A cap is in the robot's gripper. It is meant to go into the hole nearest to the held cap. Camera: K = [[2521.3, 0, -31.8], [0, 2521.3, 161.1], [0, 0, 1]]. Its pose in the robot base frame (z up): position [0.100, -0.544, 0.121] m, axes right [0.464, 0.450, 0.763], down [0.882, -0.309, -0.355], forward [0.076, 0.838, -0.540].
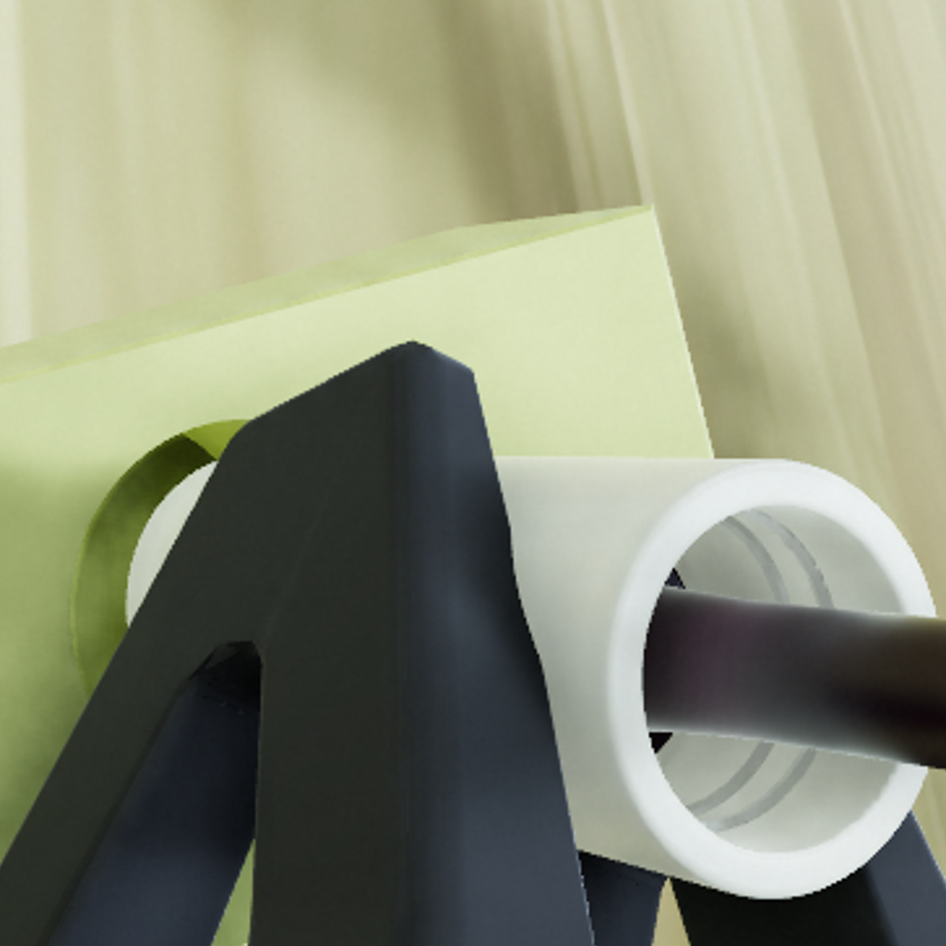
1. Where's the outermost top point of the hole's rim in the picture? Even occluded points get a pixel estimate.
(277, 422)

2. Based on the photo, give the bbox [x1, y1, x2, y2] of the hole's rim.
[70, 419, 414, 800]

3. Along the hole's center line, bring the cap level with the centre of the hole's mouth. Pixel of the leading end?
(245, 599)

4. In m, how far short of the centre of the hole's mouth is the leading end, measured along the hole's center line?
0.0010 m

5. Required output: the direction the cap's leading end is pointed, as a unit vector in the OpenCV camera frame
[-0.40, 0.09, 0.91]

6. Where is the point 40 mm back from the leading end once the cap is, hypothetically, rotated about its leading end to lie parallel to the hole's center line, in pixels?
(691, 682)

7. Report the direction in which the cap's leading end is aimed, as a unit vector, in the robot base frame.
[-0.04, 0.56, -0.83]

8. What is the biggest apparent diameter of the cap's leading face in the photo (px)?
298 px

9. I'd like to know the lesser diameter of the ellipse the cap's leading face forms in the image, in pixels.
254 px

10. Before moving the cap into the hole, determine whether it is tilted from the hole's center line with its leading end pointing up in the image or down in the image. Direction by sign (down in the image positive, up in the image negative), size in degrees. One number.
1.2

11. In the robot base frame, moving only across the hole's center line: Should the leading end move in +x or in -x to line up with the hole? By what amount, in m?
+x, 0.0004 m

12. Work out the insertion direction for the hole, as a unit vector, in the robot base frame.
[0.00, 0.62, -0.78]

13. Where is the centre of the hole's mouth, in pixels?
(246, 608)

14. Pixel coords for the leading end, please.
(253, 601)

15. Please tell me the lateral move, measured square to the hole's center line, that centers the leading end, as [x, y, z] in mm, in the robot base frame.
[0.4, -0.2, -0.1]

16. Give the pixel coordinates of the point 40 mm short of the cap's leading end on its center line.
(770, 676)

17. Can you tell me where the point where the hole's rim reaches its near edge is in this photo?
(73, 575)
